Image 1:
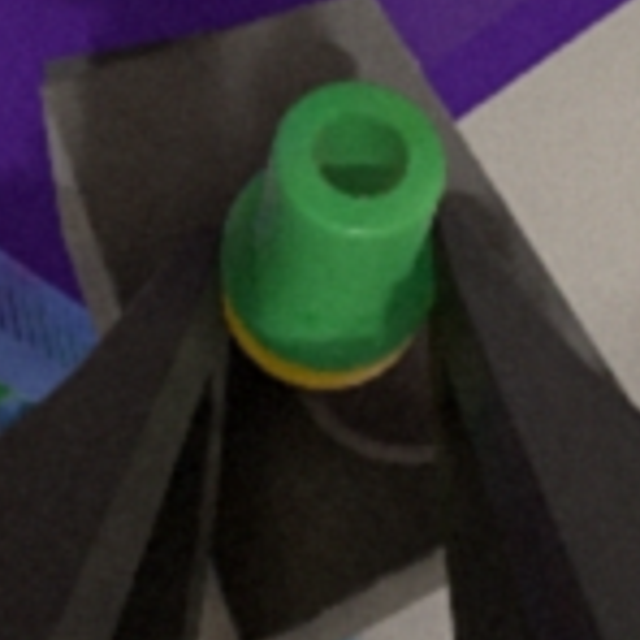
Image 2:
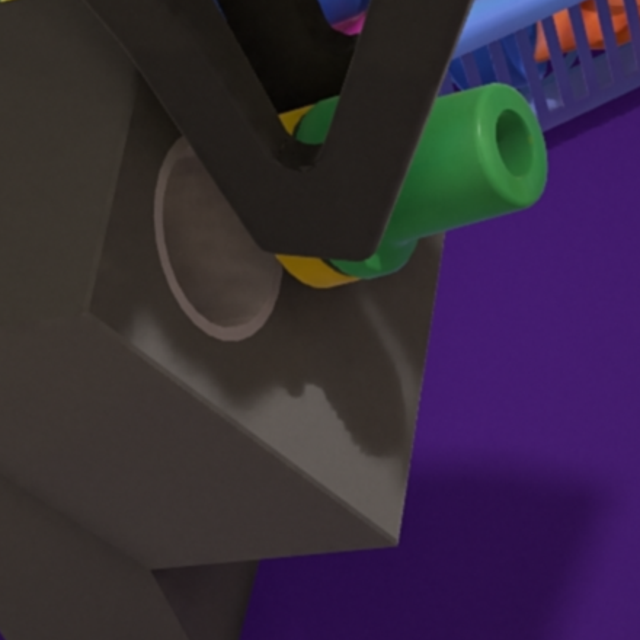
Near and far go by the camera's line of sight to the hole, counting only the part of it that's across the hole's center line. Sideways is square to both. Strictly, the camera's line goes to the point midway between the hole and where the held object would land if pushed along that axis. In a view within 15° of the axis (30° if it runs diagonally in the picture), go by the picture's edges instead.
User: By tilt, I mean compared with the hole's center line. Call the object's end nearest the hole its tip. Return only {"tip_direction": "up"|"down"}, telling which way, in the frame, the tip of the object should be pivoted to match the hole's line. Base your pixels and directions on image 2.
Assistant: {"tip_direction": "up"}

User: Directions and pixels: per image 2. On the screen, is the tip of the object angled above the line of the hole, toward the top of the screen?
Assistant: No

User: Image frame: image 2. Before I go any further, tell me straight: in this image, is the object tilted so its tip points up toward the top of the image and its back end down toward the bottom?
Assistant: No

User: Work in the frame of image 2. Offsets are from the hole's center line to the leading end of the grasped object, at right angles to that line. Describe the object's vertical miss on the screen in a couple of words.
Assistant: Too far up

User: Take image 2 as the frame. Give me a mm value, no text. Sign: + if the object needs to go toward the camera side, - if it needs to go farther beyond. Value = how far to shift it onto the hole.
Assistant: 9.7
